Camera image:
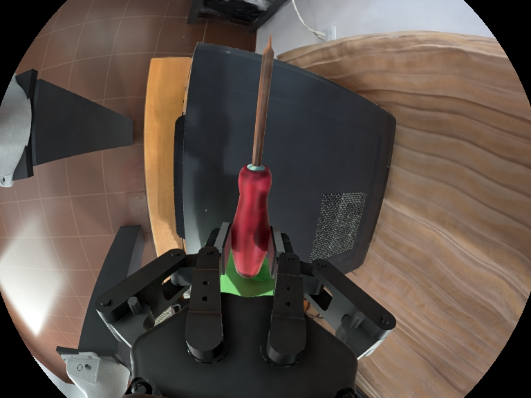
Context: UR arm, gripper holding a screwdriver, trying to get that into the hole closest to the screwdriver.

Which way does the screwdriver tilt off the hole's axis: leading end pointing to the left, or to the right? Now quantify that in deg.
Right, 1 degree
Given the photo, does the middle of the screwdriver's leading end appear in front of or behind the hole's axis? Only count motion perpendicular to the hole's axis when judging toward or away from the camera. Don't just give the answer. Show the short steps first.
Leading end at (247, 271), hole at (260, 272)
Gap along the axis ≈ 4.8 mm
Pushed straight in, it lands at (247, 275)
Its miss has a component of 5.4 px toward the viewer
Scale that way ≈ 0.63 px/mm
Offset = 5.4 / 0.63 = 8.6 mm
So: In front
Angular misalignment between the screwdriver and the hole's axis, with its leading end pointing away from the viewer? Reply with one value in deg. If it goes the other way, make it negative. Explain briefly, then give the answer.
Leading end at (247, 271)
50 mm back along its center line: (250, 229)
If it were straight, that would be at (253, 221)
The difference has a component of 6.1 px toward the viewer
At about 0.51 px/mm, that's 6.1 / 0.51 = 12.0 mm
Its rear end leans asin(12.0 / 50) = 14° that way, so its leading end points away from the viewer
So: 14
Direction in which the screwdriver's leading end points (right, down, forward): [-0.11, 0.87, 0.48]
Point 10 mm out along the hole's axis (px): (261, 263)
